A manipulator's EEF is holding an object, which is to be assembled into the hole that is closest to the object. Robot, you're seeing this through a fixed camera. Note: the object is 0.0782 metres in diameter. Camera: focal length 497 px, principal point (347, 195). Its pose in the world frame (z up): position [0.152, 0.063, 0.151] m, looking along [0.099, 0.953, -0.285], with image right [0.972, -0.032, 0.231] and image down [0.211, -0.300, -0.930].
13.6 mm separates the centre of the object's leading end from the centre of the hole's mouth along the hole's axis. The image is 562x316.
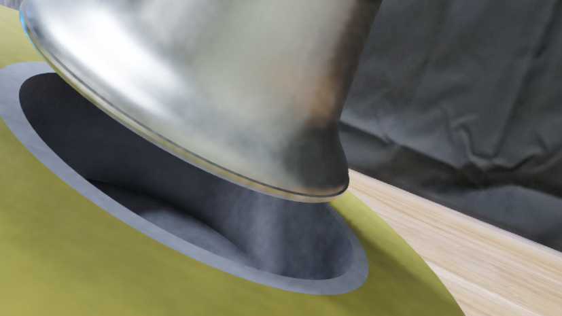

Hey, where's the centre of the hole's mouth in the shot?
(211, 168)

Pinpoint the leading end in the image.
(207, 99)

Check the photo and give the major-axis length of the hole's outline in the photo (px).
376 px

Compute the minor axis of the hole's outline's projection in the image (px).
115 px

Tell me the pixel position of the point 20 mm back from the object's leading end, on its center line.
(249, 24)

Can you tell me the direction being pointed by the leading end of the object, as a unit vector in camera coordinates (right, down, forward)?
[-0.56, 0.78, 0.29]

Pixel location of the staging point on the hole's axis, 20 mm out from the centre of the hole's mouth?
(253, 97)

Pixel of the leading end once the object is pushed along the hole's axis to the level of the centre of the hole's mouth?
(179, 147)

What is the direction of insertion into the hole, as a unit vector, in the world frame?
[-0.34, -0.03, -0.94]

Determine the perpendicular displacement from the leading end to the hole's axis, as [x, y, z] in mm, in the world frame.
[8.4, -1.6, -3.0]

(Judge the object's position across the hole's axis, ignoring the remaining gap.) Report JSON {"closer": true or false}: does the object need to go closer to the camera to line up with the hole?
{"closer": true}

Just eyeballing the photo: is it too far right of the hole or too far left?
It's too far left.

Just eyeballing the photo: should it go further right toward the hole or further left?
It should go further right.

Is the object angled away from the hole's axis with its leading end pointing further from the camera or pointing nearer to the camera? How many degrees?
Further, 5°

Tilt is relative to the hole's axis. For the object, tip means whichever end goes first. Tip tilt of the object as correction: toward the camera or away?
As correction, the tip should be tilted 5° toward the camera.

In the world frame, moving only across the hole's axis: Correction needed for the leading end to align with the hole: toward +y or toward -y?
-y

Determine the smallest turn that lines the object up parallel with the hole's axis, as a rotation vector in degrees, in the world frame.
[-5, -1, 2]
